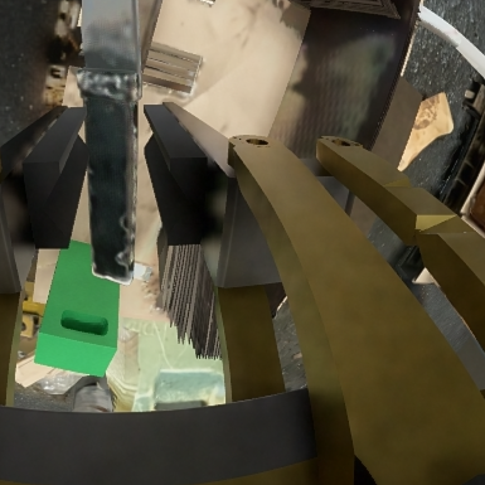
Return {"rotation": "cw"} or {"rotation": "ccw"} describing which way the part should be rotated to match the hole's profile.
{"rotation": "ccw"}
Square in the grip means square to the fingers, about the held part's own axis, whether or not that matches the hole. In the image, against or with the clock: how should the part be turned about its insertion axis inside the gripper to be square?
against the clock
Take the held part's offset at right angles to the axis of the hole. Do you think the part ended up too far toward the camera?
No
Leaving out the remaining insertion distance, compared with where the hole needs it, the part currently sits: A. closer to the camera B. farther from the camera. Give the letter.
B
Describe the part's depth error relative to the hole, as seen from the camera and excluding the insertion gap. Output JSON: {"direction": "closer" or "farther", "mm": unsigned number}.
{"direction": "farther", "mm": 4.9}
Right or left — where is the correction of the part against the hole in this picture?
Left
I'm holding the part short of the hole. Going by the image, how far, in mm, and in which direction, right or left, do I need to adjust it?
6.2 mm, left
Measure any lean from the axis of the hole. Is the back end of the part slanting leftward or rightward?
It slants leftward.
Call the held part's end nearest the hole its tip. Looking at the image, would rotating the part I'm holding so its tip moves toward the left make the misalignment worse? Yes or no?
No
